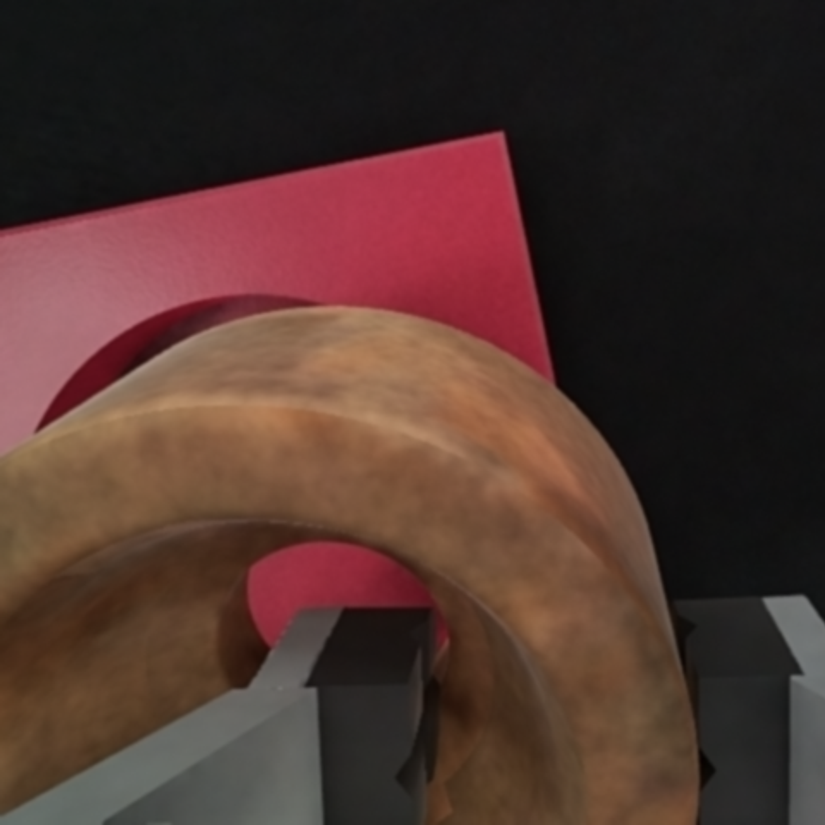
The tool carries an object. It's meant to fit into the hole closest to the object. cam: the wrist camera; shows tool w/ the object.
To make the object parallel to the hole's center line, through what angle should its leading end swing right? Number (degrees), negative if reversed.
-2
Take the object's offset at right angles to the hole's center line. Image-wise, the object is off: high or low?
High
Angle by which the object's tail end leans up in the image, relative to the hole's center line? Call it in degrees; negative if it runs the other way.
-12
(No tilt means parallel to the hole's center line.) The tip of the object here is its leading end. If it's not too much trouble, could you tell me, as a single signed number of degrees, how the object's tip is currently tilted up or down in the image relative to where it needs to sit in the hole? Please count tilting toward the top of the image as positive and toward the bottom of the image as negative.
+12°
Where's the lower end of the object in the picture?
x=353, y=596
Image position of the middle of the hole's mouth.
x=253, y=529
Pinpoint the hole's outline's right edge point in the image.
x=489, y=526
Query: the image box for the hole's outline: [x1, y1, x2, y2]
[11, 294, 489, 766]
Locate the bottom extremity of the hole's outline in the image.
x=253, y=766
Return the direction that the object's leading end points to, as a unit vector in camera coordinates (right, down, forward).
[0.00, -0.21, 0.98]
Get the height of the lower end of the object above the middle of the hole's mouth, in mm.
30.9
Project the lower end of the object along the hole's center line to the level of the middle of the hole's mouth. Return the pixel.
x=392, y=520
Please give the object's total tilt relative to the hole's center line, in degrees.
13
